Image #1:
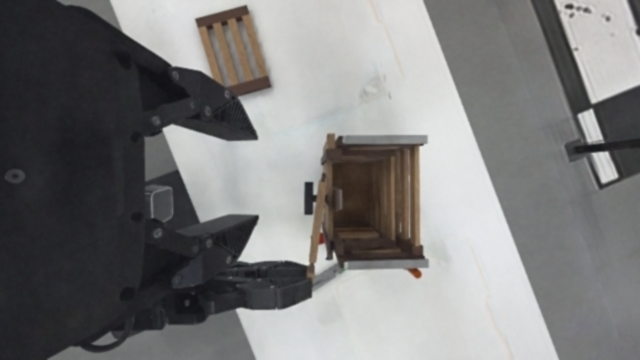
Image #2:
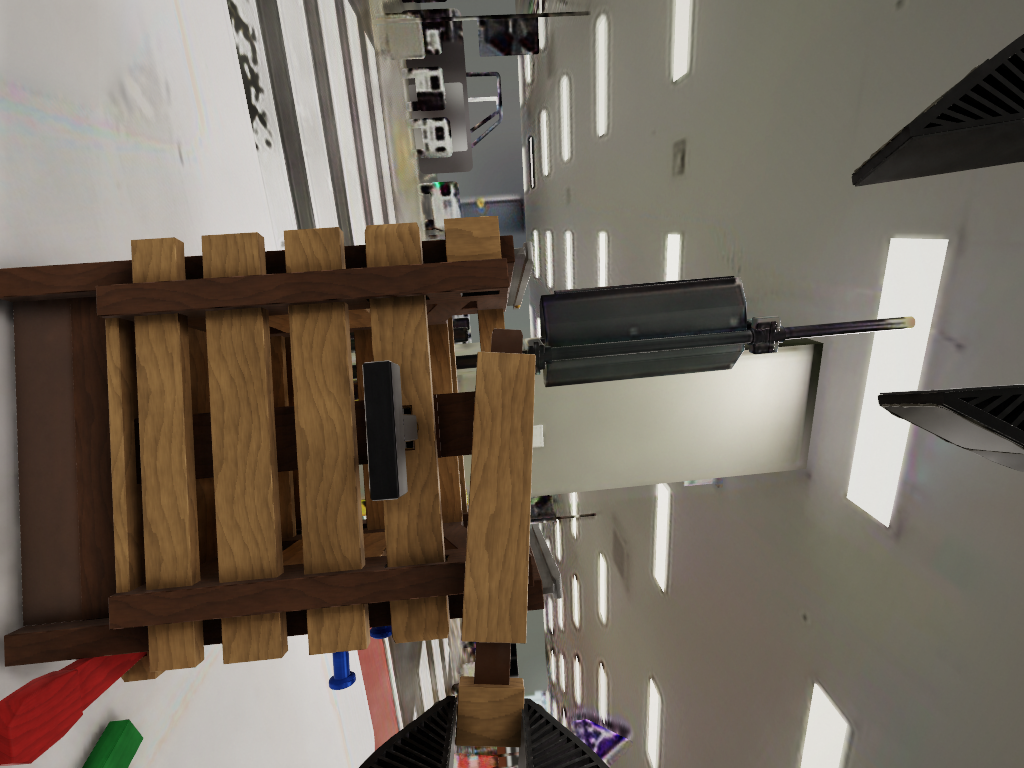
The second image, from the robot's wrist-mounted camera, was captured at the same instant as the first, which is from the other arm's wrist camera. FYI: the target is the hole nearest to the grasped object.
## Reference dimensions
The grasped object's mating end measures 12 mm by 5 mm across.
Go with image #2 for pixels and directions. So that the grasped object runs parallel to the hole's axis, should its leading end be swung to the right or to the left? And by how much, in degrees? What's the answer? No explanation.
7° left
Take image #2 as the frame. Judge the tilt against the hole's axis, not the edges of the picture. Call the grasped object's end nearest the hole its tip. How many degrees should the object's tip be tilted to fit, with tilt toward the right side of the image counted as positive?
-7°
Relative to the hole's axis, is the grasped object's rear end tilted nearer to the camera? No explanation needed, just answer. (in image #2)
yes
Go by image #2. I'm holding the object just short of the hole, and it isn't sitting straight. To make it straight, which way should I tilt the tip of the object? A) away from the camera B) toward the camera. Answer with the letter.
B
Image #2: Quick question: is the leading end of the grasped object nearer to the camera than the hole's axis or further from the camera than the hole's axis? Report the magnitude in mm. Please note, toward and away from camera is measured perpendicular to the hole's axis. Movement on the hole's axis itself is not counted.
9.5 mm nearer
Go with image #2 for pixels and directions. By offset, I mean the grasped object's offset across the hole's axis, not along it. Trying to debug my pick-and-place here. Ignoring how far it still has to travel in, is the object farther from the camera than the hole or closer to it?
Closer
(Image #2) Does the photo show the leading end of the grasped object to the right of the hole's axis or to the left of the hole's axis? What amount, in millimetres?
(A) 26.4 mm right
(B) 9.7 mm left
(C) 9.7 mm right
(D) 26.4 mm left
C
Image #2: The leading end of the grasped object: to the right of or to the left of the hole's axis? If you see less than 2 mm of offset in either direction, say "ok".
right
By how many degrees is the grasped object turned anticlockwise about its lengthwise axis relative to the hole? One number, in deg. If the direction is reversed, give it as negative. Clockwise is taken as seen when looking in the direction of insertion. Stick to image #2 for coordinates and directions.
1
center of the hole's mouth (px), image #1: (331, 159)
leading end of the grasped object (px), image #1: (323, 172)
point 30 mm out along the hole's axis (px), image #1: (331, 183)
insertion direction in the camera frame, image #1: [-0.01, -1.00, -0.01]
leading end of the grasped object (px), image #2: (507, 330)
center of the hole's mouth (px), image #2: (480, 293)
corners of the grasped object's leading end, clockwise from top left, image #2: (492, 327), (522, 329), (521, 332), (492, 331)
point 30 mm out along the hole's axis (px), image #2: (486, 366)
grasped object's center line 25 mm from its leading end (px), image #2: (504, 393)
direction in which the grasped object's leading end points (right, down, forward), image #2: [0.04, -0.98, 0.19]
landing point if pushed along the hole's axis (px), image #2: (503, 286)
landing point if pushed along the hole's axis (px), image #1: (323, 158)
